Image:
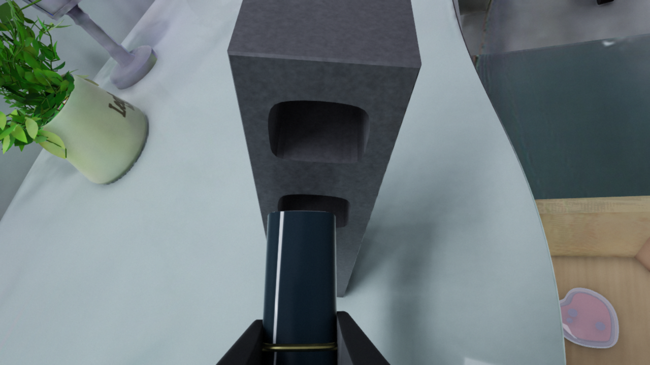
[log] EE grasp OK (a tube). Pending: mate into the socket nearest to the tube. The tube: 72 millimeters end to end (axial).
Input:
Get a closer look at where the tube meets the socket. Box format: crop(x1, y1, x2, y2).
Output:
crop(170, 15, 520, 365)
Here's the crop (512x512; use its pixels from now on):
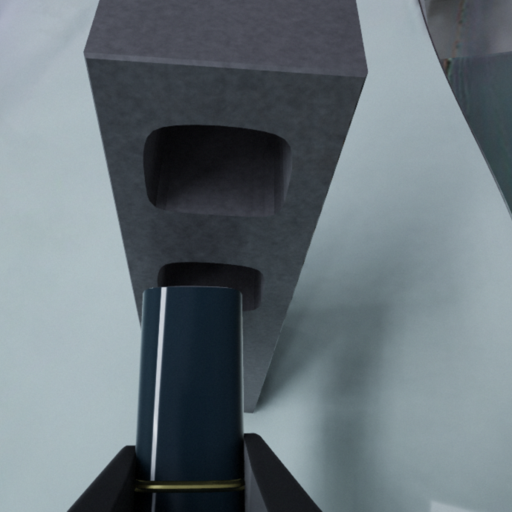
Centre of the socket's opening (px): x=210, y=288
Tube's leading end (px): x=192, y=295
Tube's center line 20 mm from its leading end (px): x=191, y=391
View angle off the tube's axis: 77°
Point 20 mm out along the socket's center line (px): x=205, y=369
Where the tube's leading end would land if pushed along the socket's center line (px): x=194, y=271

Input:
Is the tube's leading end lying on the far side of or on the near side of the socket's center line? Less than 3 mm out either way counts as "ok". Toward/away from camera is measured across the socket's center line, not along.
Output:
Near side

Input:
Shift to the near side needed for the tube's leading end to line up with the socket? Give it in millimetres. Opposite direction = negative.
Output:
-7

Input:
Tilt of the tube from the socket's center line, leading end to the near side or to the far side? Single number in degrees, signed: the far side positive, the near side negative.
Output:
-14

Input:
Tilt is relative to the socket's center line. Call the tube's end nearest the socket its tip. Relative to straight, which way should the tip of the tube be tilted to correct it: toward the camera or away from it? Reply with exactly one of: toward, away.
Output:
away
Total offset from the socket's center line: 8 mm
